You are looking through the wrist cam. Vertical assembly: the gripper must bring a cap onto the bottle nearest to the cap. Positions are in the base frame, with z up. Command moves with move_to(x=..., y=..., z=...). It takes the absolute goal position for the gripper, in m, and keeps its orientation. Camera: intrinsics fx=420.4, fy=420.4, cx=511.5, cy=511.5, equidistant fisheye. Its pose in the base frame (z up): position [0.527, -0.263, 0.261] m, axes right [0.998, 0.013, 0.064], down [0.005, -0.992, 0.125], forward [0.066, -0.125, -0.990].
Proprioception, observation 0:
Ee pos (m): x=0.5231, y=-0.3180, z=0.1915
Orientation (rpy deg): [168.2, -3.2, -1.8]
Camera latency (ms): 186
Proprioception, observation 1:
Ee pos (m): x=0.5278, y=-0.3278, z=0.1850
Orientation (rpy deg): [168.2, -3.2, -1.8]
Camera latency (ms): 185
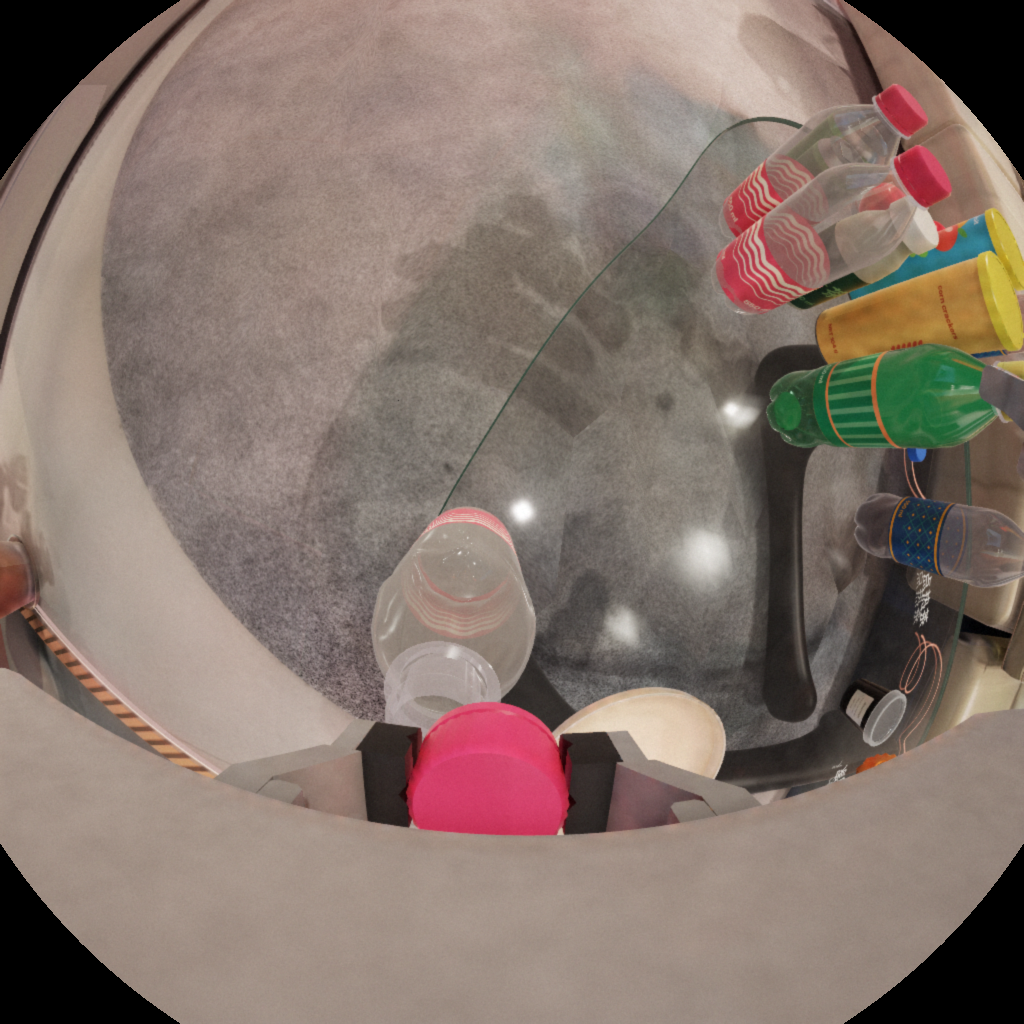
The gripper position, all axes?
x=0.5278, y=-0.3278, z=0.1850
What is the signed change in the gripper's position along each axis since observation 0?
x=0.0047, y=-0.0098, z=-0.0065
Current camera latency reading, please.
185 ms
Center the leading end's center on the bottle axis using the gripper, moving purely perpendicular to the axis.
move_to(x=0.5149, y=-0.3269, z=0.1850)
